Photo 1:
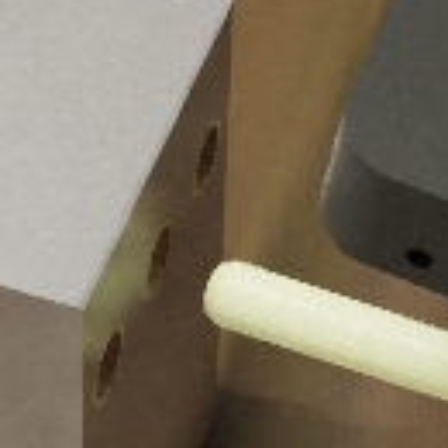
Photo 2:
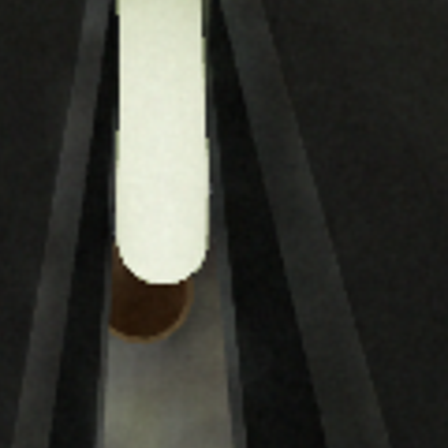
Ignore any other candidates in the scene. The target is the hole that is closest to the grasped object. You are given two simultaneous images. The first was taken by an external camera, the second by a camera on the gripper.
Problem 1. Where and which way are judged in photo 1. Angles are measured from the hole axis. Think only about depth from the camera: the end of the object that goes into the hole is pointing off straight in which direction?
Toward the camera

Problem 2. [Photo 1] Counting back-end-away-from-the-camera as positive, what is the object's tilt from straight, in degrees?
3 degrees

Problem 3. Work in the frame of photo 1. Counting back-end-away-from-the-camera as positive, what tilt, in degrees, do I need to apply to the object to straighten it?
-3 degrees

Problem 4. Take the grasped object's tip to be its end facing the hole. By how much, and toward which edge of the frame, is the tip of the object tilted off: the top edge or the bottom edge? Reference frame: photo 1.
2° toward the top edge

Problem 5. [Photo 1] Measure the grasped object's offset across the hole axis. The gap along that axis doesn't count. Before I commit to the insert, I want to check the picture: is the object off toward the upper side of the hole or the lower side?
It's off toward the lower side in the picture.

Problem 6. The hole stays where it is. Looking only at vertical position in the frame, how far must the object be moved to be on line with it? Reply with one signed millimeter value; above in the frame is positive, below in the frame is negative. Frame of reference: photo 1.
+1 mm

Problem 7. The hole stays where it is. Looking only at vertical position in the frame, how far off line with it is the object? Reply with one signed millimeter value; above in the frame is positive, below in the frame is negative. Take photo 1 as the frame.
-1 mm

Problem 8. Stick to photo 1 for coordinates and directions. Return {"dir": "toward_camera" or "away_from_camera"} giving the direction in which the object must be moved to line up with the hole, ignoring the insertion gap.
{"dir": "away_from_camera"}

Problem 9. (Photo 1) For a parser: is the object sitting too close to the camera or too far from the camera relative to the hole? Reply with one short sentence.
It is too close to the camera.

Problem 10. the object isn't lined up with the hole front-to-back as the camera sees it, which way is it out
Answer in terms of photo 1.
forward, toward the camera
